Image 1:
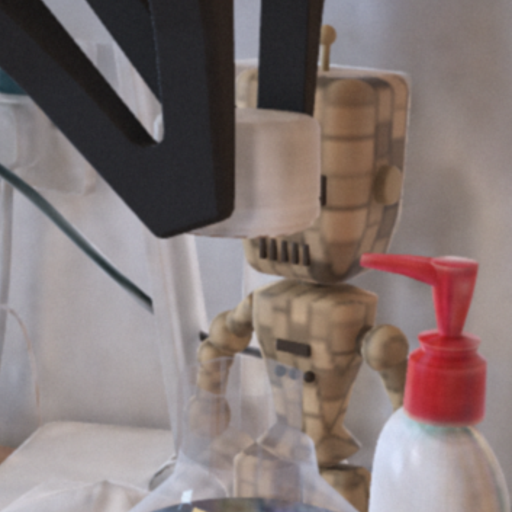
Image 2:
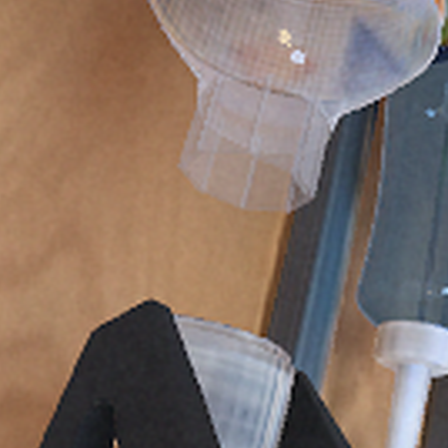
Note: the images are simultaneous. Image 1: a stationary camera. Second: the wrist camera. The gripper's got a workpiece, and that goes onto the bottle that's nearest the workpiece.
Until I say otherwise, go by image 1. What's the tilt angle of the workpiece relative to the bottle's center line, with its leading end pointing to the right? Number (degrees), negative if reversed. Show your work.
Leading end at (236, 224)
10 mm back along its center line: (237, 168)
If it were straight, that would be at (238, 168)
The difference has a component of 0.7 px to the left
At about 5.73 px/mm, that's 0.7 / 5.73 = 0.1 mm
Its back end leans asin(0.1 / 10) = 1° that way, so its leading end points to the right
=> 1
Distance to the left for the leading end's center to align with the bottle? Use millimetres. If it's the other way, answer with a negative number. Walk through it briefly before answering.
Leading end at (236, 224), bottle at (241, 376)
Gap along the axis ≈ 28.5 mm
Pushed straight on, it lands at (233, 376)
Its miss has a component of 8.8 px to the left
Scale that way ≈ 5.48 px/mm
Offset = 8.8 / 5.48 = 1.6 mm
=> -1.6
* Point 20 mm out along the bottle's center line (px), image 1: (244, 270)
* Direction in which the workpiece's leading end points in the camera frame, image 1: [-0.04, 0.97, 0.23]
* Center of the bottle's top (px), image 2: (245, 182)
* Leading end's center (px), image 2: (206, 339)
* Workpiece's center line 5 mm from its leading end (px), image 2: (199, 369)
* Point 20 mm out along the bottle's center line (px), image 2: (216, 290)
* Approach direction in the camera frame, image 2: [0.23, -0.90, 0.37]
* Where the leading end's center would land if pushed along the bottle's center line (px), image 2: (248, 179)
